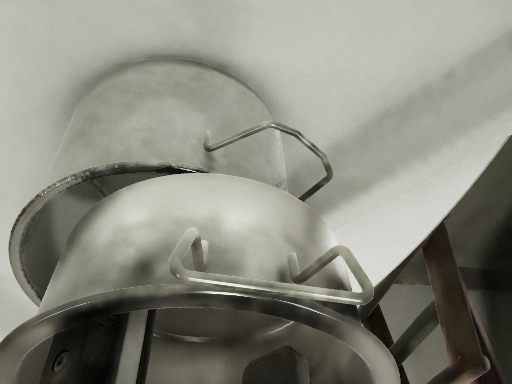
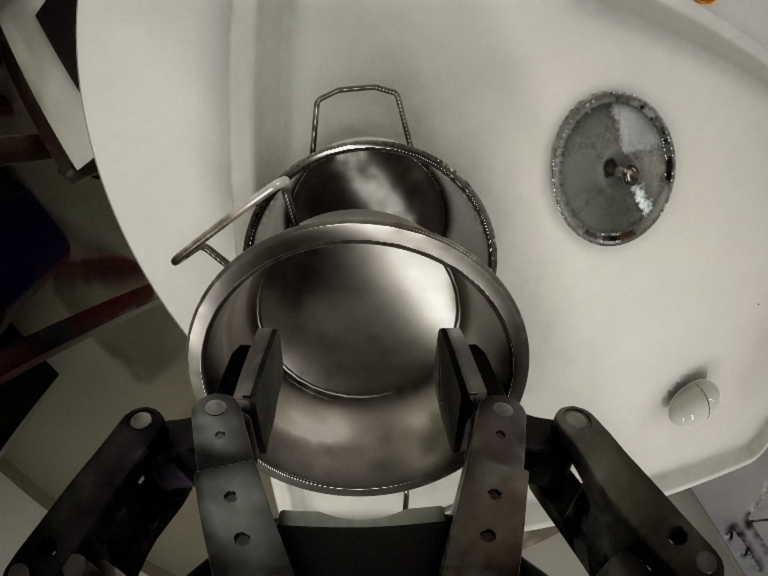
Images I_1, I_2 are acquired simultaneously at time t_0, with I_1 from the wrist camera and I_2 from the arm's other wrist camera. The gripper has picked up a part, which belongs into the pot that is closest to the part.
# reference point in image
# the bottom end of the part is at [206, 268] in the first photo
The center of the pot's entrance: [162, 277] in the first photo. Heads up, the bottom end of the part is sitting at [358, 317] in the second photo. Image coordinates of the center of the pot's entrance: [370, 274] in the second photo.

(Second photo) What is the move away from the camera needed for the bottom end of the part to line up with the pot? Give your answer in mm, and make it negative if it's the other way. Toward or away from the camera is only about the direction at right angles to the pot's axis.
-16.4
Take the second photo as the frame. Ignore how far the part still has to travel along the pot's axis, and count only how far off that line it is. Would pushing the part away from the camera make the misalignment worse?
Yes
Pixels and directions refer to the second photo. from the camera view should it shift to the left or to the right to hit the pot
to the right
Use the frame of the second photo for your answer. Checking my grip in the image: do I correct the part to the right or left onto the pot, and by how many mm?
Right, 5.1 mm
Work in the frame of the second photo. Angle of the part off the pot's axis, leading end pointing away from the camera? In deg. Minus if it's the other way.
+1
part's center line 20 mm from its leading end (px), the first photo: [203, 323]
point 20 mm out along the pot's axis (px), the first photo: [155, 330]
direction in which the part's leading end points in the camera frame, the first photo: [-0.03, -0.68, 0.73]
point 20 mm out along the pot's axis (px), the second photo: [372, 300]
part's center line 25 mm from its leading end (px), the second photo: [357, 355]
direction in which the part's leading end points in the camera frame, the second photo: [-0.05, -0.43, 0.90]
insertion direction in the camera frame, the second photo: [-0.06, -0.44, 0.90]
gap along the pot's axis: 2.8 mm
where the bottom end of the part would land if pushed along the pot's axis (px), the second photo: [358, 314]
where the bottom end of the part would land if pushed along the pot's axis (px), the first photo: [207, 261]
